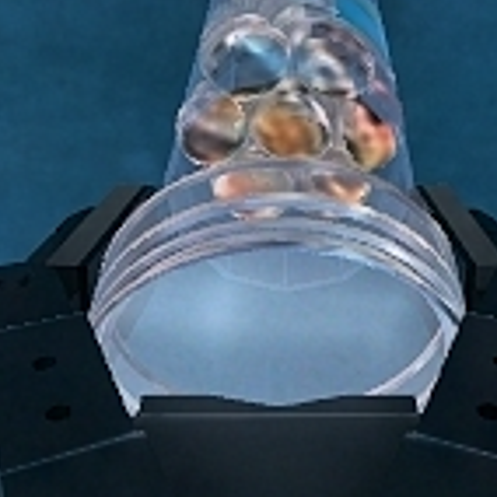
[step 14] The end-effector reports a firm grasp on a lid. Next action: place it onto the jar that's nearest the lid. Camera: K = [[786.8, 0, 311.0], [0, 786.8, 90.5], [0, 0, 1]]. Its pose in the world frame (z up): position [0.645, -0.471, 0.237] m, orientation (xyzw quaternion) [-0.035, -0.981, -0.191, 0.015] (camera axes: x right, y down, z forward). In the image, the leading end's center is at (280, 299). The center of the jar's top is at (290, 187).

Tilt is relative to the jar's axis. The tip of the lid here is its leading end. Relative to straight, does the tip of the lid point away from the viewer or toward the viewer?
toward
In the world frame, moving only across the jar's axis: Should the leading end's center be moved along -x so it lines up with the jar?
yes
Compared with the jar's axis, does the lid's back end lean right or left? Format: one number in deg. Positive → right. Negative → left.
0
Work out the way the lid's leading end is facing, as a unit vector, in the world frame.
[-0.01, -0.15, -0.99]
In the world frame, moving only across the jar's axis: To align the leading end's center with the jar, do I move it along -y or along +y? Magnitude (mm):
0.6 mm -y
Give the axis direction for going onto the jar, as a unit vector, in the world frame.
[0.00, 0.00, -1.00]
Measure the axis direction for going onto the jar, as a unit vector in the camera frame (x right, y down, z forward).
[-0.04, -0.37, 0.93]
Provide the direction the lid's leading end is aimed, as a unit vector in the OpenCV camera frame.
[-0.04, -0.51, 0.86]
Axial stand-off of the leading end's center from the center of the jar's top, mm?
34.2 mm
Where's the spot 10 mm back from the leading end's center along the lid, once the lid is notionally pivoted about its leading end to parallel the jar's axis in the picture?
(280, 343)
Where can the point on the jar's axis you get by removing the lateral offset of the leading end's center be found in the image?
(293, 295)
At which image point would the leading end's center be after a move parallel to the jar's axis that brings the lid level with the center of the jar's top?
(279, 191)
